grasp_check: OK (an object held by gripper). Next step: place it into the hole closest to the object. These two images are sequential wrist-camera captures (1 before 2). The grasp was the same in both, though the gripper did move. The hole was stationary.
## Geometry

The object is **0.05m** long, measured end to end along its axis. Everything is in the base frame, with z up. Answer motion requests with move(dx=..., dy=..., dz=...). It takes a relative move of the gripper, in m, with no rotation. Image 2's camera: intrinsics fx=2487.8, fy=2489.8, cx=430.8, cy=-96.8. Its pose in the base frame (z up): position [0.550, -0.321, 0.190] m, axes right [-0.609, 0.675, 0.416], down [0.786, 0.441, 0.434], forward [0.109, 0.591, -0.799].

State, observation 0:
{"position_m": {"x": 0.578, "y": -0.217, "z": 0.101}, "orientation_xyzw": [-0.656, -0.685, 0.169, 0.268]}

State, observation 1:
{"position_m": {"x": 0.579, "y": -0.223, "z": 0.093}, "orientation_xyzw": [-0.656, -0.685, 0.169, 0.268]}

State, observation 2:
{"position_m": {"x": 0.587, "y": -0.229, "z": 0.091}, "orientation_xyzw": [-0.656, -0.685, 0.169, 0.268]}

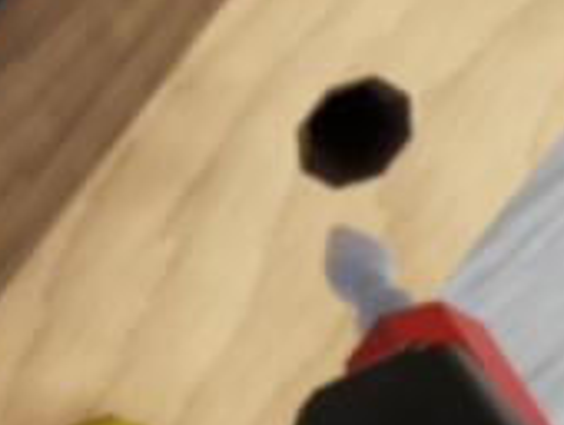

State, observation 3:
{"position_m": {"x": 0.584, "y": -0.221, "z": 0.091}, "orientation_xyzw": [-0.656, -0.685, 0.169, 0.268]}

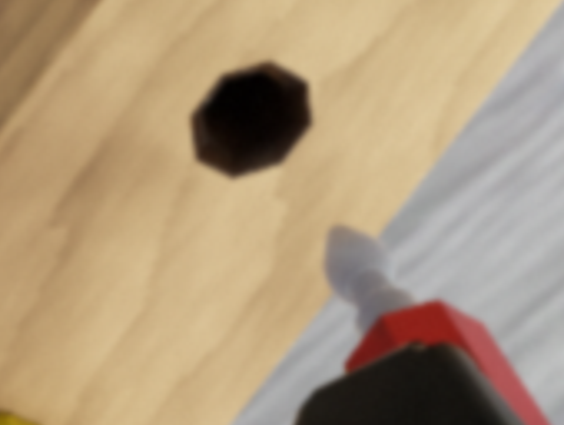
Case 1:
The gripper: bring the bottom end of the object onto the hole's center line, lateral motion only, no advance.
move(dx=0.000, dy=-0.002, dz=0.000)
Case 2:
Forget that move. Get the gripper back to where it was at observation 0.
move(dx=-0.006, dy=0.004, dz=0.010)
